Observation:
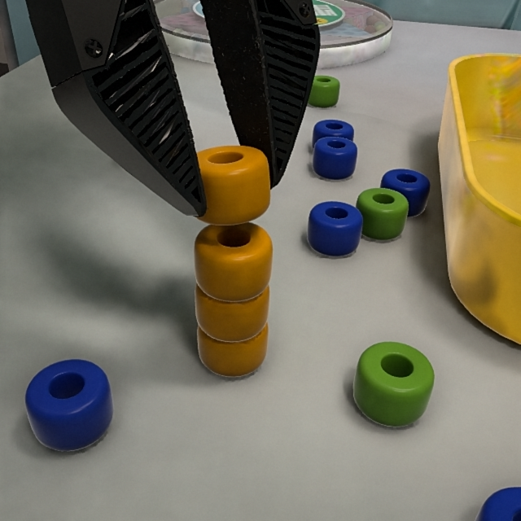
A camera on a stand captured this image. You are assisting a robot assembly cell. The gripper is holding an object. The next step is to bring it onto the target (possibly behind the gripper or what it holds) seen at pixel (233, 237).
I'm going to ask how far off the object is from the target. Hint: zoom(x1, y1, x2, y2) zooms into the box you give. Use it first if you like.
zoom(160, 160, 310, 310)
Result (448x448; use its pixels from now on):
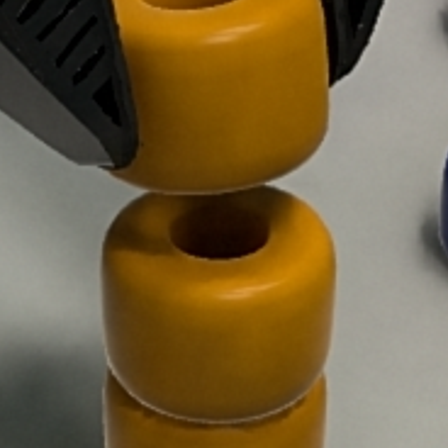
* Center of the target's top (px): (218, 230)
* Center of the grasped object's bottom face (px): (210, 149)
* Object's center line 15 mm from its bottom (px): (197, 25)
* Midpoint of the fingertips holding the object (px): (220, 124)
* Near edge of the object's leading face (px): (208, 201)
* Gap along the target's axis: 9.8 mm
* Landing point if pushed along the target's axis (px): (209, 220)
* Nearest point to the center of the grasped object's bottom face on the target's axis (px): (219, 158)
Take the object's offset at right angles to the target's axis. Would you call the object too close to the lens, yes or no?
No
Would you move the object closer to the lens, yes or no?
Yes
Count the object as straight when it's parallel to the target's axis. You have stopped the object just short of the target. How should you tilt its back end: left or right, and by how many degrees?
Right, 5.6°
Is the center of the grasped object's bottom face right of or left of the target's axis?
Left
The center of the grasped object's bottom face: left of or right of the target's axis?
Left
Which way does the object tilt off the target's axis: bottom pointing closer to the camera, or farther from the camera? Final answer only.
Closer
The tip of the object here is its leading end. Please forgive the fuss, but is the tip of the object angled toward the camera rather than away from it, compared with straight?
Yes
